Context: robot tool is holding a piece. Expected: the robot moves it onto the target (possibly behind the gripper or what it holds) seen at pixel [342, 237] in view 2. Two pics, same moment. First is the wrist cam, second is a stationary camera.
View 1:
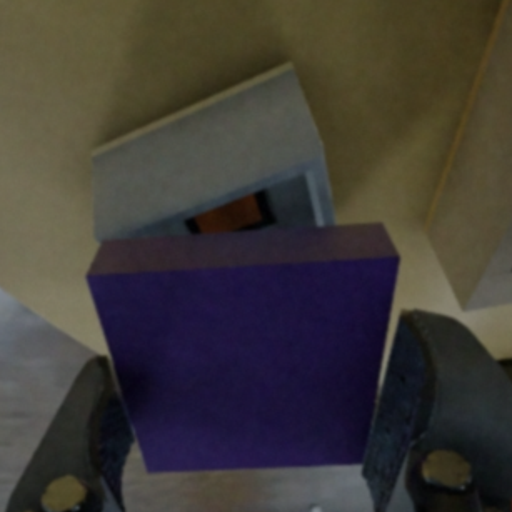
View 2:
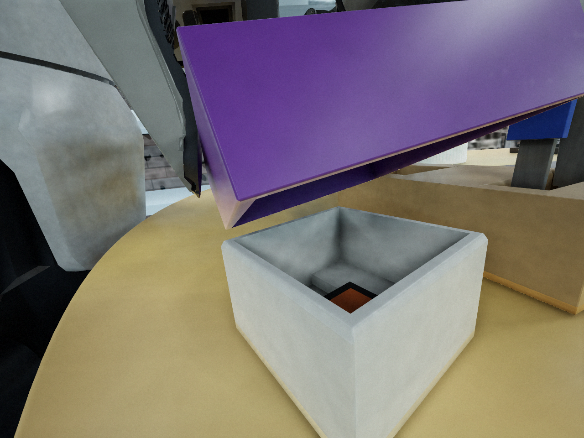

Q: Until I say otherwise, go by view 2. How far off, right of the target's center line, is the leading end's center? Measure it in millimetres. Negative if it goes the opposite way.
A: +3
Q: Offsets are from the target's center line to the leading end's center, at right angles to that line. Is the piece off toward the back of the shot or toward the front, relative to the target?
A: Toward the front
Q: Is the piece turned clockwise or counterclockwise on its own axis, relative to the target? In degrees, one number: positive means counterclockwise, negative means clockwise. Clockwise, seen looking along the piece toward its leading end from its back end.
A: -16
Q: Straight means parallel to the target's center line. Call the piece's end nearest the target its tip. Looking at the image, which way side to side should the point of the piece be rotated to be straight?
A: Left
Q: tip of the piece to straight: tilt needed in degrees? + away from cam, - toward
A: +12°
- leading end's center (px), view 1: [248, 346]
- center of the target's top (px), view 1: [241, 278]
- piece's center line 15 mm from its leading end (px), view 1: [248, 380]
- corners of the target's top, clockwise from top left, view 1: [94, 243], [324, 151], [352, 305], [188, 358]
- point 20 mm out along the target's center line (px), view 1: [253, 335]
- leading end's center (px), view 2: [351, 182]
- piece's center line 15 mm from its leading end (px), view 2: [332, 128]
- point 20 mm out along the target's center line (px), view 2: [339, 172]
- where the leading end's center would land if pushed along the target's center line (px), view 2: [352, 246]
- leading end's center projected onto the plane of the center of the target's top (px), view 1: [238, 296]
